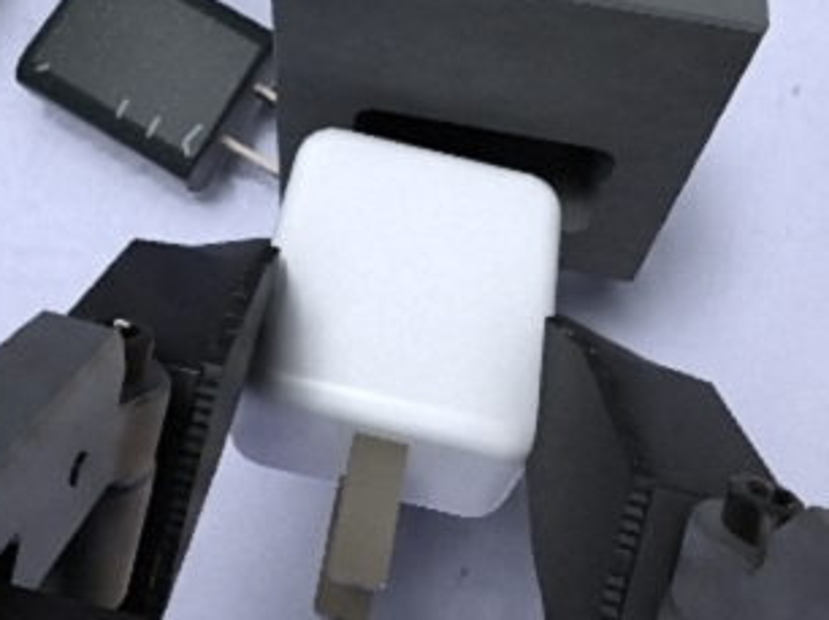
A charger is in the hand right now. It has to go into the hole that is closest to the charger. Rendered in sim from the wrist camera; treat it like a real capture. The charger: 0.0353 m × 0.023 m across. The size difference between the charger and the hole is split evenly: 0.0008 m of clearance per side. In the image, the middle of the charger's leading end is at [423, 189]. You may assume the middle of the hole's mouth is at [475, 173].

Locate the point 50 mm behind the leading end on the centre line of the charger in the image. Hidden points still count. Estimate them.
[351, 577]
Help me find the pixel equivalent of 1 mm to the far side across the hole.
3.5
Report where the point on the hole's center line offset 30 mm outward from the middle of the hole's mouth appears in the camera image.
[447, 376]
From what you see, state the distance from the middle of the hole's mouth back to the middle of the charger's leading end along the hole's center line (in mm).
7.0 mm
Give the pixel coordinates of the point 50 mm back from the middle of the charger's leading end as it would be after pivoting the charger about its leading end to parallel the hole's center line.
[353, 591]
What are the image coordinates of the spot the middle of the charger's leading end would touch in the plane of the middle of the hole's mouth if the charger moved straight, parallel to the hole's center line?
[430, 146]
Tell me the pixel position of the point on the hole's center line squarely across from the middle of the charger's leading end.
[469, 216]
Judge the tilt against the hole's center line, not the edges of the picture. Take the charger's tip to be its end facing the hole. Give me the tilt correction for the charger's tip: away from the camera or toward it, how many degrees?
Toward the camera, 6°
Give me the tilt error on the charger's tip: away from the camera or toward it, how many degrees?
Away from the camera, 6°
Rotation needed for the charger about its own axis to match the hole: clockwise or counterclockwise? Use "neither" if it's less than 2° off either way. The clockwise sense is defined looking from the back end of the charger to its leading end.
counterclockwise
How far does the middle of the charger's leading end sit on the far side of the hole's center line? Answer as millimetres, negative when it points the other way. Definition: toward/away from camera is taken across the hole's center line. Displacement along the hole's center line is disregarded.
-5.2
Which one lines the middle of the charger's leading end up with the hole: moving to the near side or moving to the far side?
far side
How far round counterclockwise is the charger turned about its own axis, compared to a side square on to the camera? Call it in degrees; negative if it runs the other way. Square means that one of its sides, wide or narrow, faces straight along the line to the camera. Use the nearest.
-4
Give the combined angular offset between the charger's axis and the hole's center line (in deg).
6°
